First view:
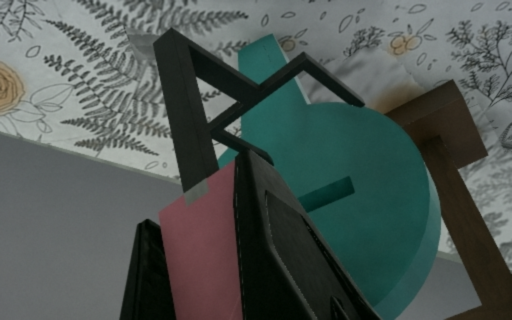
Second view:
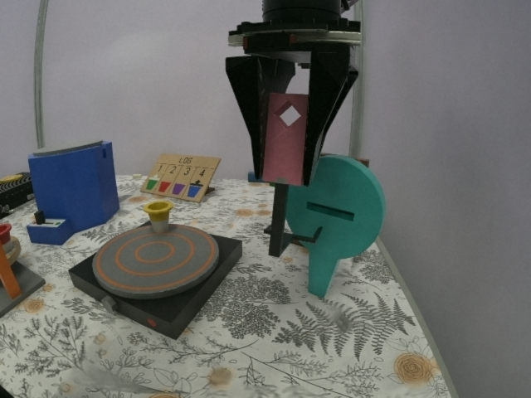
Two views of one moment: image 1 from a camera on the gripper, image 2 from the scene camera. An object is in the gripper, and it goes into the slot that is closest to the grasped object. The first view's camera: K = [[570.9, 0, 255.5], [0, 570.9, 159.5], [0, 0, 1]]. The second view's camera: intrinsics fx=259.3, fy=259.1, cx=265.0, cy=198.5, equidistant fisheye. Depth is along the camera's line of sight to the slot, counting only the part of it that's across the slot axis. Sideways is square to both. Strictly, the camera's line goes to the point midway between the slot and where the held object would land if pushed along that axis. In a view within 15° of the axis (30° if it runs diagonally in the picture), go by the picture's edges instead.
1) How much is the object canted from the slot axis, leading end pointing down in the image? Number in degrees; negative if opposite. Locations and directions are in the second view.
7
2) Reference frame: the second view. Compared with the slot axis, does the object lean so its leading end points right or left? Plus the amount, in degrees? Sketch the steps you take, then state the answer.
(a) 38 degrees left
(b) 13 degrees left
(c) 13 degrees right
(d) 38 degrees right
Leading end at (299,224)
50 mm back along its center line: (285,241)
If it were straight, that would be at (271,245)
The difference has a component of 12.6 px right
At about 1.11 px/mm, that's 12.6 / 1.11 = 11.4 mm
Its back end leans asin(11.4 / 50) = 13° that way, so its leading end points left
Final answer: b
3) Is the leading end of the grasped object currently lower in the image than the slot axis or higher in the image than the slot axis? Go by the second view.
lower
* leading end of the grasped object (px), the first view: (314,134)
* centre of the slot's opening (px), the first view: (294,208)
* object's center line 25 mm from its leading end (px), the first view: (275,110)
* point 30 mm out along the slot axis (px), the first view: (261,171)
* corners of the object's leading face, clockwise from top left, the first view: (268,161), (362,98), (365,105), (271,168)
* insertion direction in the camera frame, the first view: [0.46, 0.52, 0.72]
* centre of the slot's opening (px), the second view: (329,211)
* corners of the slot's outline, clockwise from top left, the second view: (307,201), (354,213), (353,221), (306,209)
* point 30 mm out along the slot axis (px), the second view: (318,221)
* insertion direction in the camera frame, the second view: [0.56, -0.26, 0.79]
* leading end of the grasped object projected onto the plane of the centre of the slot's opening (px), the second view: (309,216)
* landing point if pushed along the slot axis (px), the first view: (335,164)
